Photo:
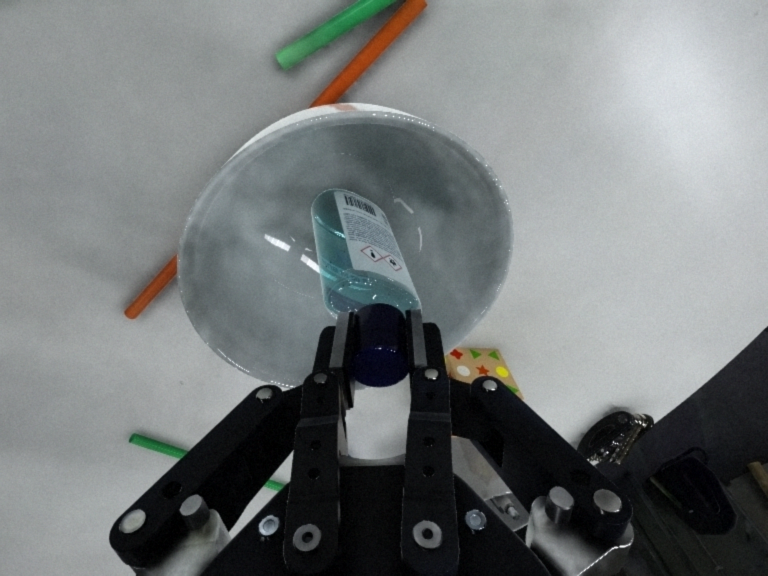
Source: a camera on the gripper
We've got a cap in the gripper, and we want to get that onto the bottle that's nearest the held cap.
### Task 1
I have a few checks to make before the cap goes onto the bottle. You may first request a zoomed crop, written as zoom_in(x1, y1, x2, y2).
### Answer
zoom_in(320, 280, 420, 380)
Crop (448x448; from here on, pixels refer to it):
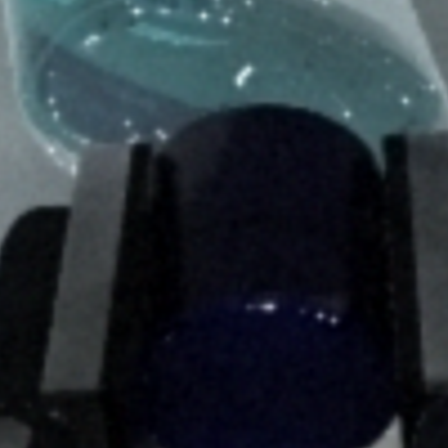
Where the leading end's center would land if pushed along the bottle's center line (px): (255, 158)
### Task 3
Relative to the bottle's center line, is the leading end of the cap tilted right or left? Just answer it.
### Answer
Right
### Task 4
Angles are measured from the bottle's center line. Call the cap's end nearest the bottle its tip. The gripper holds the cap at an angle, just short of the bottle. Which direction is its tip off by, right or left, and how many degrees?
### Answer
Right, 11 degrees
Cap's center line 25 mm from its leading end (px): (265, 387)
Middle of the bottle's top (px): (256, 154)
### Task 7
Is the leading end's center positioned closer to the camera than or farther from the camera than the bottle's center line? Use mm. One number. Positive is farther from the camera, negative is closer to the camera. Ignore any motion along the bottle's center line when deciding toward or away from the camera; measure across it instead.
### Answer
0.4
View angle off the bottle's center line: 44°
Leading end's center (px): (264, 191)
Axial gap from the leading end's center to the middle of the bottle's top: 4.9 mm
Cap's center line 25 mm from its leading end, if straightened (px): (318, 383)
